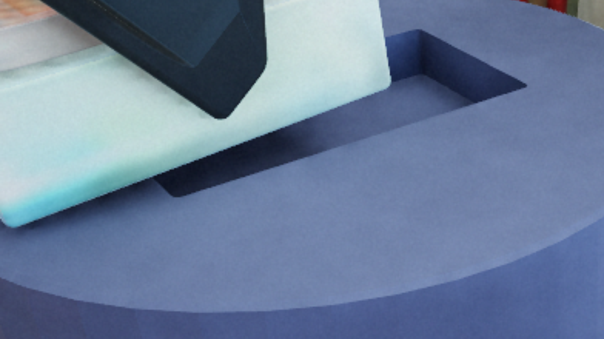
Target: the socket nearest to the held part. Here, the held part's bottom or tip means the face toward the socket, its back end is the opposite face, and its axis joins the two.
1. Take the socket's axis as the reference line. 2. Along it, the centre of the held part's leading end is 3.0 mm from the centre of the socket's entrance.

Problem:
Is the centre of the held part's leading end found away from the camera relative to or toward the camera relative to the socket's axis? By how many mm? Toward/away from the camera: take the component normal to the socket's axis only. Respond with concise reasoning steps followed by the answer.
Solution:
Bottom at (175, 116), socket at (316, 100)
Gap along the axis ≈ 3.0 mm
Pushed straight in, it lands at (179, 132)
Its miss has a component of 14.6 px toward the camera
Scale that way ≈ 2.26 px/mm
Offset = 14.6 / 2.26 = 6.5 mm
=> toward, 6.5 mm
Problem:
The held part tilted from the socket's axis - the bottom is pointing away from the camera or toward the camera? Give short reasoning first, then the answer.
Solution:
Bottom at (175, 116)
10 mm back along its center line: (161, 64)
If it were straight, that would be at (164, 63)
The difference has a component of 0.6 px toward the camera
At about 2.16 px/mm, that's 0.6 / 2.16 = 0.3 mm
Its back end leans asin(0.3 / 10) = 2° that way, so its bottom points away from the camera
=> away
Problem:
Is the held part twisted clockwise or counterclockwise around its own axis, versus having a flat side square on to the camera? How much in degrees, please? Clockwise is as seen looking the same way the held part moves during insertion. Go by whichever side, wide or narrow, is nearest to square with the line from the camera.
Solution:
counterclockwise, 16 degrees
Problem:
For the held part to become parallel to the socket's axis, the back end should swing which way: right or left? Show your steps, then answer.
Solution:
Bottom at (175, 116)
10 mm back along its center line: (161, 64)
If it were straight, that would be at (164, 63)
The difference has a component of 3.9 px left
At about 6.22 px/mm, that's 3.9 / 6.22 = 0.6 mm
Its back end leans asin(0.6 / 10) = 3° that way, so its bottom points right
=> right
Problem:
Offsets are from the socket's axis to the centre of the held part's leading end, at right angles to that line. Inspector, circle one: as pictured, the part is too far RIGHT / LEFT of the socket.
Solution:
Left
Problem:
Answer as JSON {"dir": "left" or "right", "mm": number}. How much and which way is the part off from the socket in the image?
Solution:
{"dir": "left", "mm": 24.7}
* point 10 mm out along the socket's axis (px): (309, 50)
